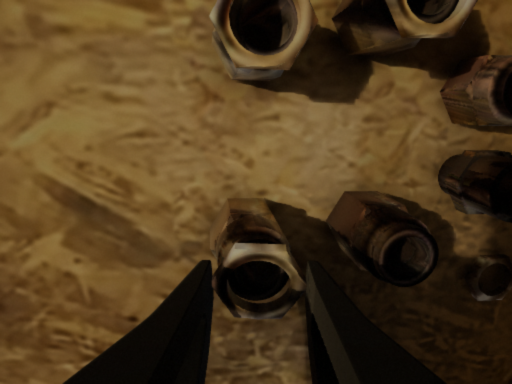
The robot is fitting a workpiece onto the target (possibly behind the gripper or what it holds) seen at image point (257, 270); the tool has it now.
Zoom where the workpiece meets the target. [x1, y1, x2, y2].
[190, 190, 330, 330]
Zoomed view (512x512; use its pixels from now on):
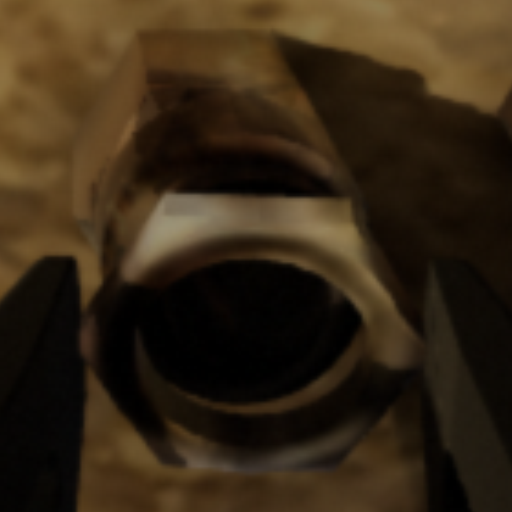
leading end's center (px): (253, 324)
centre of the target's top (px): (248, 294)
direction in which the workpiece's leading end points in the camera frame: [0.02, -0.43, 0.90]
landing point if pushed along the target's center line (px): (245, 297)
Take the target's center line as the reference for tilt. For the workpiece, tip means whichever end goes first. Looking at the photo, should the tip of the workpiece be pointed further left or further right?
It should be pointed further left.
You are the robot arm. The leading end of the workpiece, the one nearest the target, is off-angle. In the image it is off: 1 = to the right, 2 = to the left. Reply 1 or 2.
1
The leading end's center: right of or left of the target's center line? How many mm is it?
left, 0.3 mm
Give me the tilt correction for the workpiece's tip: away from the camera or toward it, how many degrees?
Away from the camera, 9.8°
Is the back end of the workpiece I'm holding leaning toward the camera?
No.
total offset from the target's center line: 0.4 mm
